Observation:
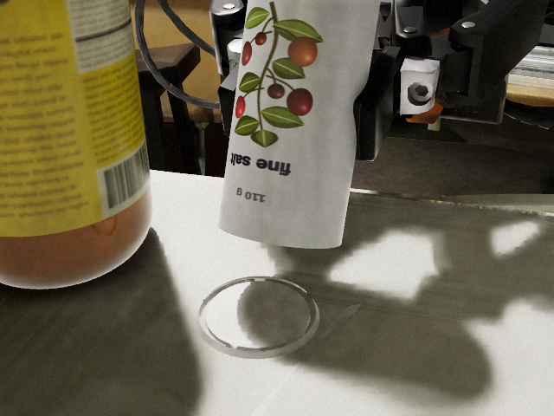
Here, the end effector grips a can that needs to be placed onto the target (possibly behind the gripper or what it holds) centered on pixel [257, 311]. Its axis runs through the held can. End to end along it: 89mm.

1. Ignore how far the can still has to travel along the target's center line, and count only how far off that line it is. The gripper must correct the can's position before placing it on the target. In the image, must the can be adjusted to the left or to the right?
To the left

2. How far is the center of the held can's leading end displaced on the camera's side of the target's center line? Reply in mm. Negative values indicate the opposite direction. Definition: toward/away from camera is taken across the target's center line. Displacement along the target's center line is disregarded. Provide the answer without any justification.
-12.6

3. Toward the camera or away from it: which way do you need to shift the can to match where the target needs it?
Toward

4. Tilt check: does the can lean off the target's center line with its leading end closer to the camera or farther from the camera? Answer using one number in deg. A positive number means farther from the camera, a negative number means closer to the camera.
-21

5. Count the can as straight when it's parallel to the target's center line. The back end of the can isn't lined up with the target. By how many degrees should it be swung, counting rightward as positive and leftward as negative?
-9°

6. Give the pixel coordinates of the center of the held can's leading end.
(279, 233)

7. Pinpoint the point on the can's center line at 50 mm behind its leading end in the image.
(302, 78)

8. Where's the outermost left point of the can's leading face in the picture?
(218, 224)

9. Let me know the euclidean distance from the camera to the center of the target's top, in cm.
19.3 cm

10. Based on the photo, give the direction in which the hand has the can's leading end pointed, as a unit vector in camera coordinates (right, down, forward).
[-0.14, 0.98, 0.14]

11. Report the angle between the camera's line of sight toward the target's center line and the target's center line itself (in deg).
51°

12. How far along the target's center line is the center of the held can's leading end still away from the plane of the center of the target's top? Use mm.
21.7 mm

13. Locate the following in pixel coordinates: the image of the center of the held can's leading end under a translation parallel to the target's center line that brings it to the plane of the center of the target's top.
(280, 287)

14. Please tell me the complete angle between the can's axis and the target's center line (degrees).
23°
